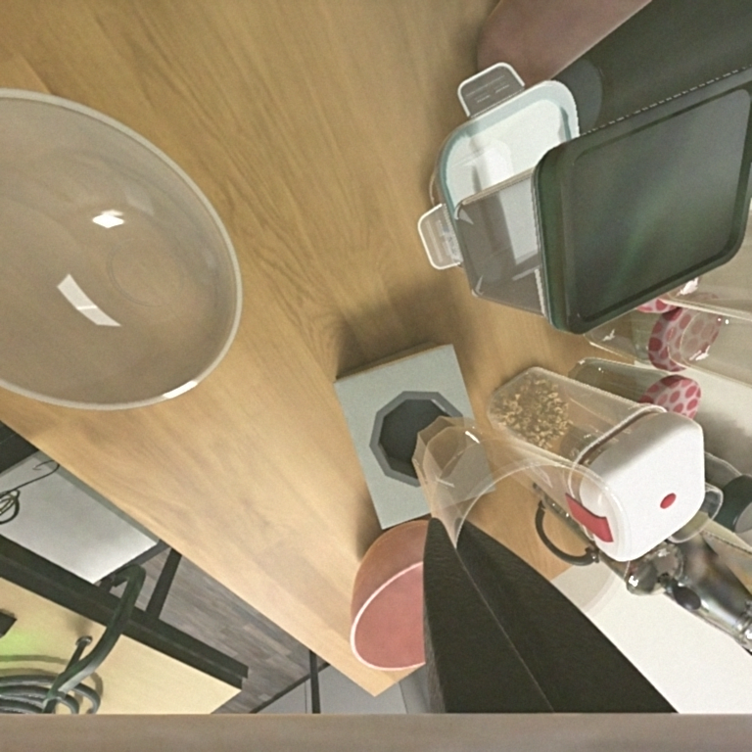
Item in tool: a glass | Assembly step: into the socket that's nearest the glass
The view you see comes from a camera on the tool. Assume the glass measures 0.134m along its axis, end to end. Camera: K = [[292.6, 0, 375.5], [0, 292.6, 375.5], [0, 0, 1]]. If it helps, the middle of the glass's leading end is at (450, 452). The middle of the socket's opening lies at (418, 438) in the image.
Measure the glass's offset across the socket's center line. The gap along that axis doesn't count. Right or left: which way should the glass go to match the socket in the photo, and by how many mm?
Left, 26.9 mm
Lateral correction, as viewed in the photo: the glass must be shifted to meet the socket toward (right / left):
Left
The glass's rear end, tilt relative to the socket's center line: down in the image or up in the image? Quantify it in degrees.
1 degree down
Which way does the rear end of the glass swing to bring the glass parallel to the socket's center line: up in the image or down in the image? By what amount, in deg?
1 degree up
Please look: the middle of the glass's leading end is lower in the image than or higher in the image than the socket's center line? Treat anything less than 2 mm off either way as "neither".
Lower
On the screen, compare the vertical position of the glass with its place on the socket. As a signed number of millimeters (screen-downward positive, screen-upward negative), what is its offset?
+10.7 mm
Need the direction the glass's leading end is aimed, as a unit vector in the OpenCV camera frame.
[-0.06, -0.07, 1.00]
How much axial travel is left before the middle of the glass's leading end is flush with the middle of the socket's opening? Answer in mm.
Hard to tell from this far: probably 0 to 13 mm. A closer look would help.
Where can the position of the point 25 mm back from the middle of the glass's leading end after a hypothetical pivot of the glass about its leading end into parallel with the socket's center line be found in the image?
(459, 461)
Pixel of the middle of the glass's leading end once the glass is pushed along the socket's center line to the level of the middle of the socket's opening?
(447, 449)
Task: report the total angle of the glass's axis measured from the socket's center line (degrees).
1
